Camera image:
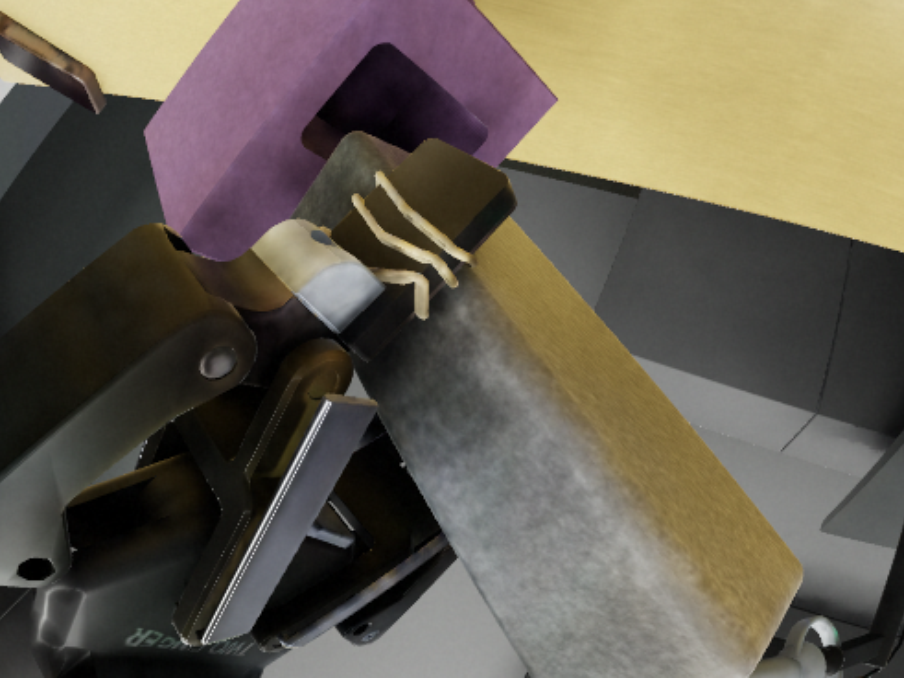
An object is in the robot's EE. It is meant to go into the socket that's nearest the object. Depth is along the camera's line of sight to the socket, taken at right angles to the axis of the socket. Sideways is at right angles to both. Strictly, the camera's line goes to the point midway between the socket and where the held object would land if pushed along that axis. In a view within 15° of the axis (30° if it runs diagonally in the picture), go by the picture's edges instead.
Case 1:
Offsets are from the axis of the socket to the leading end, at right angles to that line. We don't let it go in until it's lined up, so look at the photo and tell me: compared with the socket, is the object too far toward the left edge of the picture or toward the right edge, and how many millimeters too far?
Toward the left edge, 14.4 mm

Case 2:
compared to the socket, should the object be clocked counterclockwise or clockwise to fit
clockwise

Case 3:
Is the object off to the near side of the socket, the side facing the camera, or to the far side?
far

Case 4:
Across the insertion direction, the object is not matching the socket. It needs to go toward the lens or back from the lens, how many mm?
Toward the lens, 2.7 mm.
